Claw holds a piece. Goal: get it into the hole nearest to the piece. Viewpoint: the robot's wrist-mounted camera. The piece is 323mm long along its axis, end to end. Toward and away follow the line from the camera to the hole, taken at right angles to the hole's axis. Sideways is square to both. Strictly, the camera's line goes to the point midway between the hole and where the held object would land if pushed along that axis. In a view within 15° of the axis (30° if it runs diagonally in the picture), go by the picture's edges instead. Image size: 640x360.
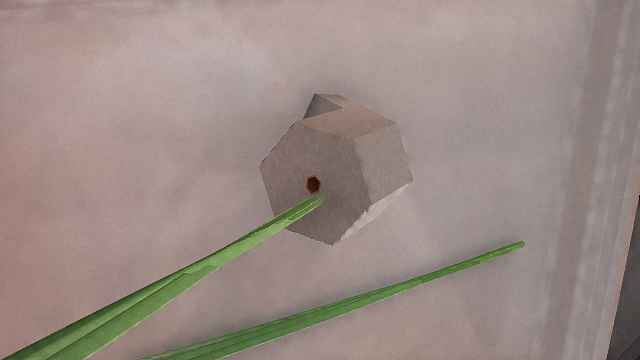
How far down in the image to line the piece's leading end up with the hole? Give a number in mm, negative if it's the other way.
-4.4
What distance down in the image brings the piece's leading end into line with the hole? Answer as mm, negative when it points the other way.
-4.4
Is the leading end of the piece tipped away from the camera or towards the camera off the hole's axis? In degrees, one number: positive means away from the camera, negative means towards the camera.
+6
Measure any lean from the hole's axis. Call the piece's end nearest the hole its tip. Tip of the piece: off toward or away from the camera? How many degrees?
Away, 6°
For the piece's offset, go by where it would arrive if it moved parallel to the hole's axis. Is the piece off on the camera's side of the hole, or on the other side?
the camera's side
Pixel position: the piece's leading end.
(320, 197)
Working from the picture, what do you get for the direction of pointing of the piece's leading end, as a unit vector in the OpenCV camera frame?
[0.35, -0.18, 0.92]
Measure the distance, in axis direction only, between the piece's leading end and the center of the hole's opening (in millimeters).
0.9 mm
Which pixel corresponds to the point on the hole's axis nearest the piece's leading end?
(311, 185)
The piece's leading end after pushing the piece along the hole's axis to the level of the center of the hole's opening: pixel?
(321, 197)
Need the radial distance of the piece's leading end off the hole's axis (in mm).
4.5 mm
